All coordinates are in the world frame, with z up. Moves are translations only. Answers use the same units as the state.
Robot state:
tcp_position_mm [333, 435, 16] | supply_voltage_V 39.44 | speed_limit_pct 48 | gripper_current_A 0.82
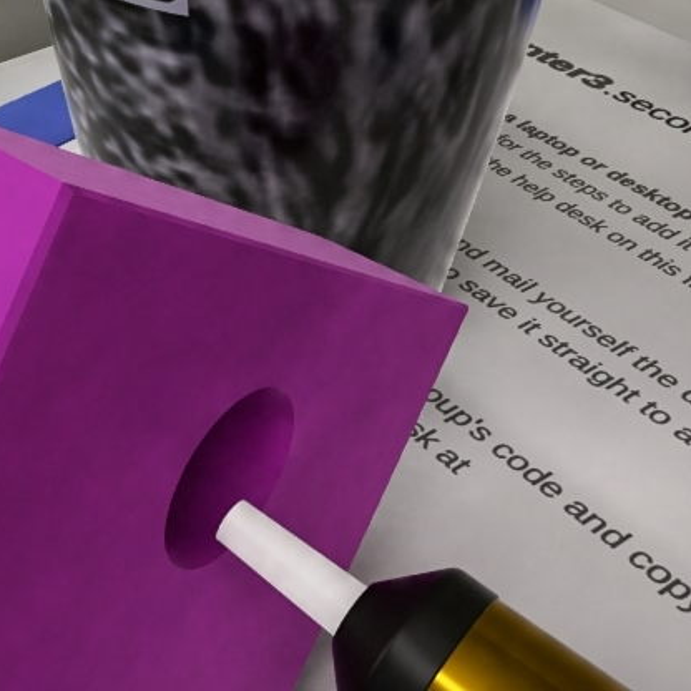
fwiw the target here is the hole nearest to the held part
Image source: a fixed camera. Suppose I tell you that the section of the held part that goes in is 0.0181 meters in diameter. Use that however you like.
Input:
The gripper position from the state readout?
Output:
[333, 435, 16]
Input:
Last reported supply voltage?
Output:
39.44 V
